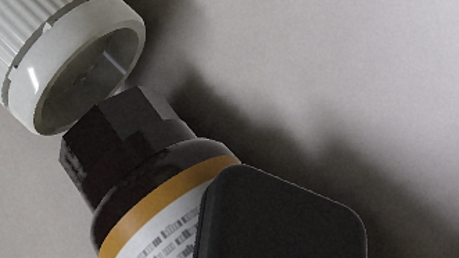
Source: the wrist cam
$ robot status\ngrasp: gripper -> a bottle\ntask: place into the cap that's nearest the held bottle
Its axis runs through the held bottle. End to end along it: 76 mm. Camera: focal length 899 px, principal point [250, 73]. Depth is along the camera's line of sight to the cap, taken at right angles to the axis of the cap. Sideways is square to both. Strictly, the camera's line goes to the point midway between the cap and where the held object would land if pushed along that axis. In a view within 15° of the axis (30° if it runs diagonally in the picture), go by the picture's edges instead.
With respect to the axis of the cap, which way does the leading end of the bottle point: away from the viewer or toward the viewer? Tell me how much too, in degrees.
Away, 5°
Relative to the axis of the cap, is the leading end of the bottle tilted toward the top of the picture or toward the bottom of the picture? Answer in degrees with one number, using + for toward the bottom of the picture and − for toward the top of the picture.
-10
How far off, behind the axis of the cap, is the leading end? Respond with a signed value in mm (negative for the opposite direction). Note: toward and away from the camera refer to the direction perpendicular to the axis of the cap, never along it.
+7
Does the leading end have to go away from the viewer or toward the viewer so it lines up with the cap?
Toward
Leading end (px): [109, 125]
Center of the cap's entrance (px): [91, 78]
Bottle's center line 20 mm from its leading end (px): [185, 230]
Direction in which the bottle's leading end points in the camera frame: [-0.59, -0.72, 0.36]
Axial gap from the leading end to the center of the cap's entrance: 4 mm
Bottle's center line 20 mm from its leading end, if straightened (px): [205, 216]
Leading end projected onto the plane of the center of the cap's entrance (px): [89, 106]
